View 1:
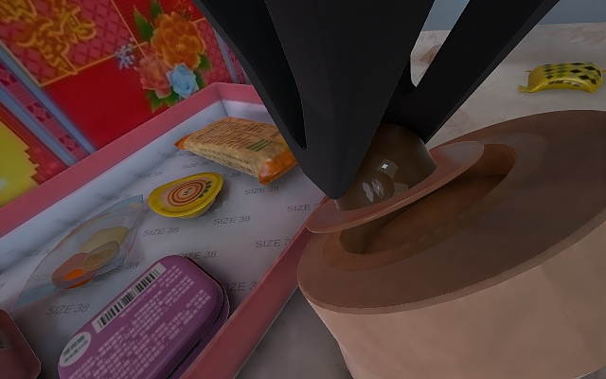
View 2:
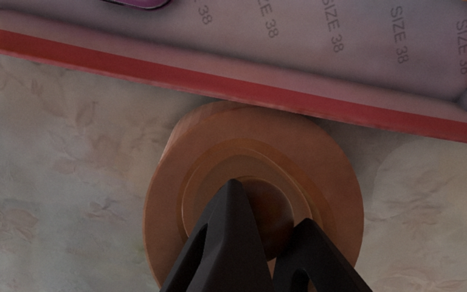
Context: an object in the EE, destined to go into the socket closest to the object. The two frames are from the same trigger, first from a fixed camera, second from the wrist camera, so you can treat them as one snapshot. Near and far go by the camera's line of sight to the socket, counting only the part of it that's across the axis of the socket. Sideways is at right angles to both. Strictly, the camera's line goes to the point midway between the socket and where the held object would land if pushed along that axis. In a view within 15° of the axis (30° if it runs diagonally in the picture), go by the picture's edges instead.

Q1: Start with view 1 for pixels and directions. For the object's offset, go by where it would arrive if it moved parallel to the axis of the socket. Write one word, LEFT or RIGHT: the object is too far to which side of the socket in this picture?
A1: LEFT

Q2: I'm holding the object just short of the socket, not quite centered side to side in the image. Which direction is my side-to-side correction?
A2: Rightward.

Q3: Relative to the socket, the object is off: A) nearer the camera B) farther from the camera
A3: A

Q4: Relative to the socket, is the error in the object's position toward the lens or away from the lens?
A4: Toward the lens

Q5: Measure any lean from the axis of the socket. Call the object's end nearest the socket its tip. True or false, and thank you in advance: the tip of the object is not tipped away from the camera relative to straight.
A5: True

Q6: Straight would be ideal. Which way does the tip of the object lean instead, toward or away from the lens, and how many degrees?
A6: Toward the lens, 2.8°

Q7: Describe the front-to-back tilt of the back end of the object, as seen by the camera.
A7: Leaning away from the camera

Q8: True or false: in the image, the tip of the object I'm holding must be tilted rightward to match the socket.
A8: True

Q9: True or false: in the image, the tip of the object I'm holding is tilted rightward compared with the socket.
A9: False
